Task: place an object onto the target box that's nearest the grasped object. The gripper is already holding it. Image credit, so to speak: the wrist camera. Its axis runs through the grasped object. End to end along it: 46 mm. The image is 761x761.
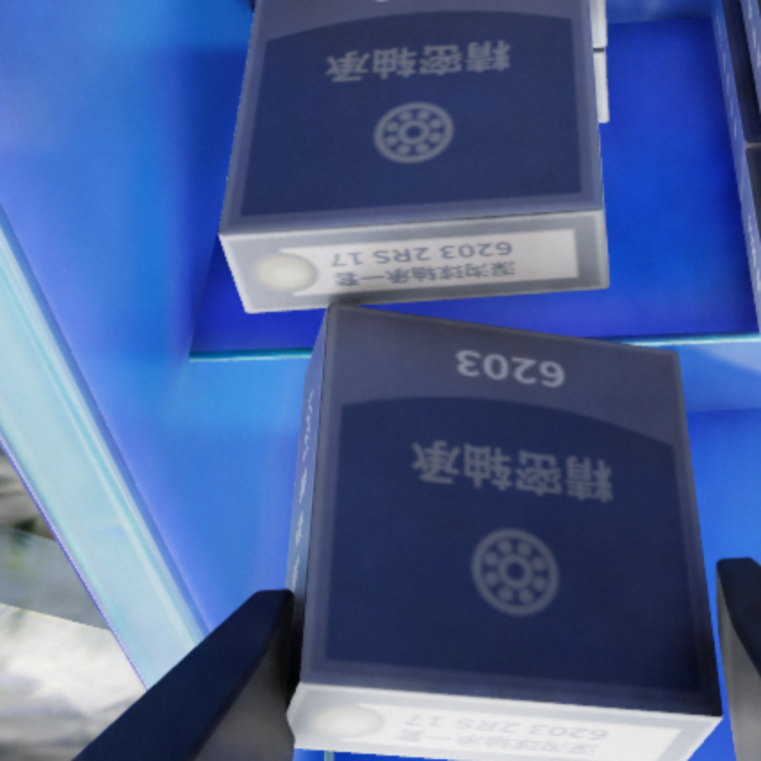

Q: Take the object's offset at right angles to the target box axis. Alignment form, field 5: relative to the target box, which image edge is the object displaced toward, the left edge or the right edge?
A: Right edge
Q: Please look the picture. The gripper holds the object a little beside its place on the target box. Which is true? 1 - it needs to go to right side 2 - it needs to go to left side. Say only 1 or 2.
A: 2
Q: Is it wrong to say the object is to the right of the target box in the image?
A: No
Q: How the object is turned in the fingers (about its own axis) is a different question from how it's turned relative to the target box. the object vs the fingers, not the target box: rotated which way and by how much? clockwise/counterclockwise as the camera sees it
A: clockwise, 19.9°
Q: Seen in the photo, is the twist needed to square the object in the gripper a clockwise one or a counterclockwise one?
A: It's a counterclockwise twist.
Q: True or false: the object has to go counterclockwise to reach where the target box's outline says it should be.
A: True.
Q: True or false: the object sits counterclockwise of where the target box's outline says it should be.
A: False.
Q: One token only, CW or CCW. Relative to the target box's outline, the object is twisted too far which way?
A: CW
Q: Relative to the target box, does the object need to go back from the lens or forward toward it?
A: Back from the lens, 2 mm.
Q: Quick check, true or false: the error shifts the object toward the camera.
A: True
